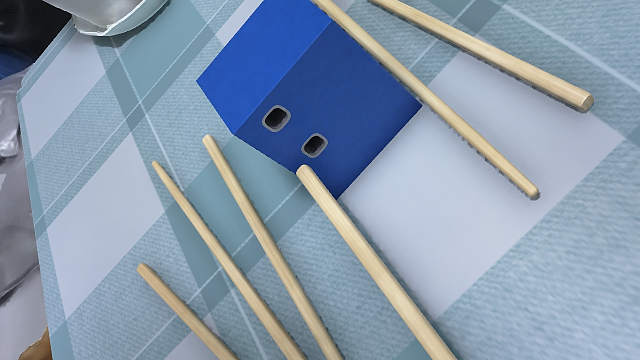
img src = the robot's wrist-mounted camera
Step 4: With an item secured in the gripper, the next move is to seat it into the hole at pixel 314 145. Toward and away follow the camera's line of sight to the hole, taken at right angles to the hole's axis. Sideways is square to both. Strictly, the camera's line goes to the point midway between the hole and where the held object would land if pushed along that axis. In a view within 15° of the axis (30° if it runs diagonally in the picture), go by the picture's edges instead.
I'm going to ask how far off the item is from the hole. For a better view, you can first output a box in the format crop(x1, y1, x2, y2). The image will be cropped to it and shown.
crop(240, 110, 340, 210)
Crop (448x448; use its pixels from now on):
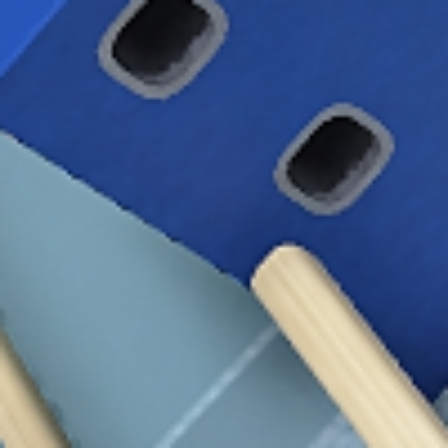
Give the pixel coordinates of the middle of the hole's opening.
[334, 160]
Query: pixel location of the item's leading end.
[282, 271]
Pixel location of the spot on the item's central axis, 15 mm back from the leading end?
[365, 382]
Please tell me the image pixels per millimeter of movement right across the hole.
12.7
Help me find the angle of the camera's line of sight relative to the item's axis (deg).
44°
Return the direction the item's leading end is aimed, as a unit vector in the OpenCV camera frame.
[-0.44, -0.57, 0.70]
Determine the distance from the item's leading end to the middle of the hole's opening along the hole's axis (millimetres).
2.7 mm
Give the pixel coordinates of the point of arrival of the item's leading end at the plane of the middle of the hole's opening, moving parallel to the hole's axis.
[267, 252]
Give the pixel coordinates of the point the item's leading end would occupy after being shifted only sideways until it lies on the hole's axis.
[349, 178]
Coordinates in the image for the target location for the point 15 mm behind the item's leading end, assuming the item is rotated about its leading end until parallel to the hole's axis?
[366, 379]
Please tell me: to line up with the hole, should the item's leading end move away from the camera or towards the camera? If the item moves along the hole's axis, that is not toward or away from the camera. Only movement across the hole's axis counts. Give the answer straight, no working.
towards
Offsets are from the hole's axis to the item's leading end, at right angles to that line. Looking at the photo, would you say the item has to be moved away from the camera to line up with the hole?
No
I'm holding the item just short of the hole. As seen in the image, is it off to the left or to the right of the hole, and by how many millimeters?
To the left, 8.7 mm
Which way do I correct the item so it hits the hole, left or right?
right
